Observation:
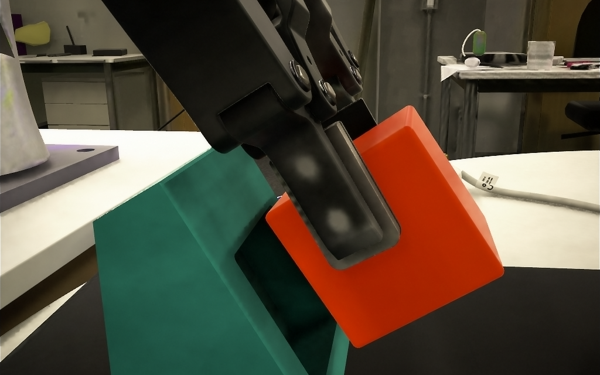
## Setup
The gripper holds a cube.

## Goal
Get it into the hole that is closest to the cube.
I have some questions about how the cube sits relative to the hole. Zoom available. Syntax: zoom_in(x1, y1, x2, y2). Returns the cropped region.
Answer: zoom_in(140, 15, 500, 375)
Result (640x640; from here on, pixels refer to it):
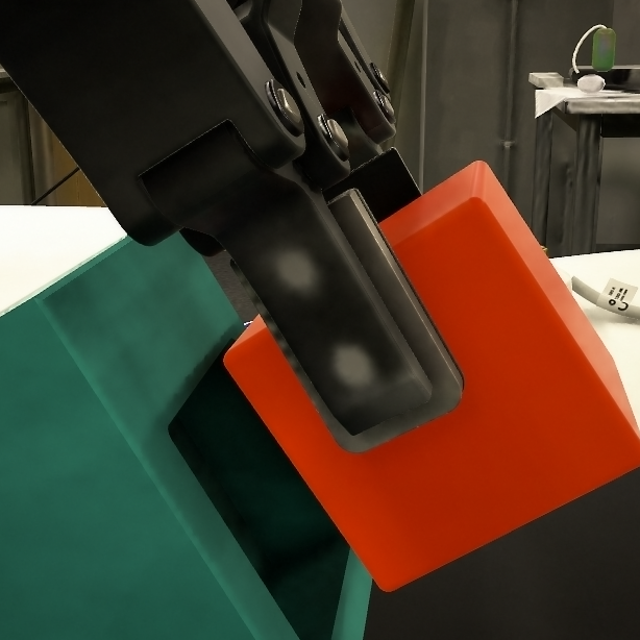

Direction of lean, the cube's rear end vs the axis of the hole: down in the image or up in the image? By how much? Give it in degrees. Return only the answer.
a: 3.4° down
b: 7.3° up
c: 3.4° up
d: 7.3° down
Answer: c

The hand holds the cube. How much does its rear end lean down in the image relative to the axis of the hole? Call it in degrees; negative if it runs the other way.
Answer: -3.4

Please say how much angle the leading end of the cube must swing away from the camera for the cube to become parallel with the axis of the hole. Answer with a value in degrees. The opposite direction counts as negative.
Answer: -2.2

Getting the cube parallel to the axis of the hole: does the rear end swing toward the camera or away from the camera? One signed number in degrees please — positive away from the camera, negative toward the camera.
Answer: 2.2

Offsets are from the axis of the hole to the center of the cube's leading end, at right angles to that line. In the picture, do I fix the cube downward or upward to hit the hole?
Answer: Fix it downward in the picture.

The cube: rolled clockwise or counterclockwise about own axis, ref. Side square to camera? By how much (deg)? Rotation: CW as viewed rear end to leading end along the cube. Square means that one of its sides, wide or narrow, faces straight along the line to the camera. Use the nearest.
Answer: Counterclockwise, 13.7°

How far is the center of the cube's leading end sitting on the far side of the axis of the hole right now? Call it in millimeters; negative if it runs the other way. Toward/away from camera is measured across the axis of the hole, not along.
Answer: 3.2

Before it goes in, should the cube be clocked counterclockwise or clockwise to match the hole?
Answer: counterclockwise

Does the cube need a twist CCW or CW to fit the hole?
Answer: It needs a 1.8° twist CCW.
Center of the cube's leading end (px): [325, 426]
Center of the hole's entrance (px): [273, 487]
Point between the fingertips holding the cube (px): [432, 382]
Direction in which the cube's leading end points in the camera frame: [-0.80, 0.51, 0.31]
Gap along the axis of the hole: 13.6 mm
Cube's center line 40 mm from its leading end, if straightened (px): [516, 331]
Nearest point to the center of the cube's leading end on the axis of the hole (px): [334, 458]
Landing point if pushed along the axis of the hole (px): [265, 456]
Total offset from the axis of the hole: 6.8 mm
